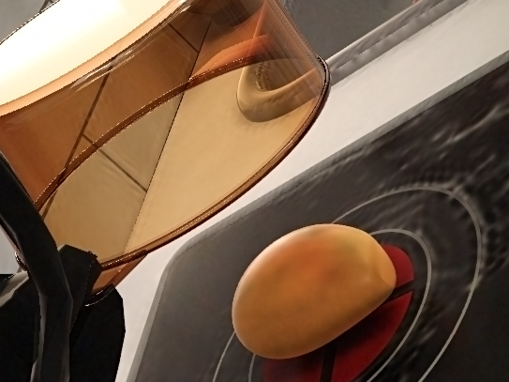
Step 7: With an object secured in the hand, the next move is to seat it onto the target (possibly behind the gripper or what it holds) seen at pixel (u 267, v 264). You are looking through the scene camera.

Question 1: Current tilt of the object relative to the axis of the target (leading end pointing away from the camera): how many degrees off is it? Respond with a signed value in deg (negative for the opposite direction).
1
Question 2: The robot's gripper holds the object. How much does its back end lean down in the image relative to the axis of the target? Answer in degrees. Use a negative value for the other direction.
-13
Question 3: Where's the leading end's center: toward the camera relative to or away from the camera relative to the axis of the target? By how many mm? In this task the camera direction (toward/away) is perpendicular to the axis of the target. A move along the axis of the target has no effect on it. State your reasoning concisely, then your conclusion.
Leading end at [171, 159], target at [267, 264]
Gap along the axis ≈ 37.3 mm
Pushed straight on, it lands at [277, 256]
Its miss has a component of 2.0 px toward the camera
Scale that way ≈ 1.77 px/mm
Offset = 2.0 / 1.77 = 1.1 mm
=> Toward, 1.1 mm
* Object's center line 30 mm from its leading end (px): [101, 53]
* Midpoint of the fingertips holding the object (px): [59, 285]
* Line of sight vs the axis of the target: 64°
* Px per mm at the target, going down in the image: 4.0
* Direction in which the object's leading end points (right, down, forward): [0.48, 0.76, 0.43]
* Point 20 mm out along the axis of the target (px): [212, 214]
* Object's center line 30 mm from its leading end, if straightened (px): [76, 73]
